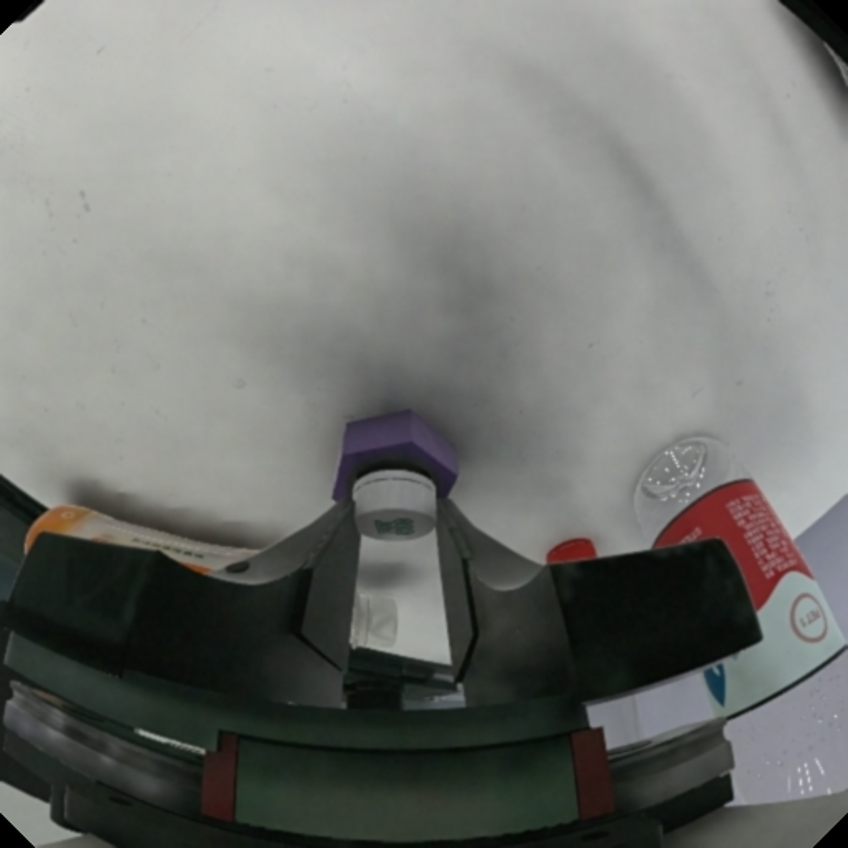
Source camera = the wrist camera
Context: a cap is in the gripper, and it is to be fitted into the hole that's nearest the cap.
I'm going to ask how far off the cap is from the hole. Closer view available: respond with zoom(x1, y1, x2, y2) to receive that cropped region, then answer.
zoom(320, 410, 490, 580)
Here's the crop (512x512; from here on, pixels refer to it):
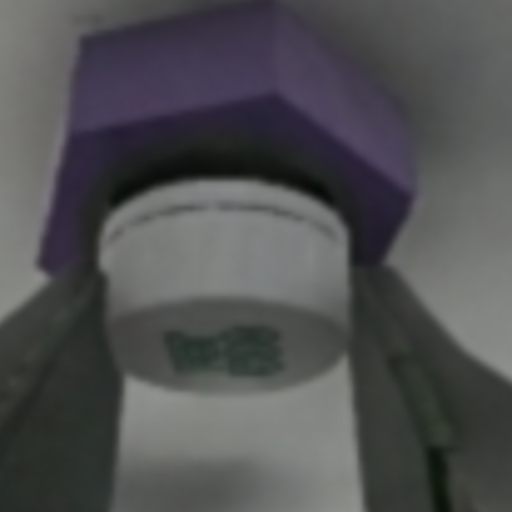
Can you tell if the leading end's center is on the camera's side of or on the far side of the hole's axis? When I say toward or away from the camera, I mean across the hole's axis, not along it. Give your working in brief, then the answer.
Leading end at (224, 244), hole at (221, 236)
Gap along the axis ≈ 4.1 mm
Pushed straight in, it lands at (224, 219)
Its miss has a component of 17.5 px towards the camera
Scale that way ≈ 5.33 px/mm
Offset = 17.5 / 5.33 = 3.3 mm
Answer: Camera's side
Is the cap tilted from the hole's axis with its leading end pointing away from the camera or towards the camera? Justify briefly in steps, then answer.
Leading end at (224, 244)
10 mm back along its center line: (224, 317)
If it were straight, that would be at (224, 307)
The difference has a component of 11.7 px away from the camera
At about 5.23 px/mm, that's 11.7 / 5.23 = 2.2 mm
Its back end leans asin(2.2 / 10) = 13° that way, so its leading end points towards the camera
Answer: Towards
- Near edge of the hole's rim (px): (221, 148)
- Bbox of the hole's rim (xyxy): [100, 148, 343, 312]
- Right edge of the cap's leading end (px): (346, 244)
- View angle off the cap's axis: 61 degrees
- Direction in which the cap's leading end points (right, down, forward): [-0.03, -0.79, 0.62]
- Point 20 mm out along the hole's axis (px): (221, 364)
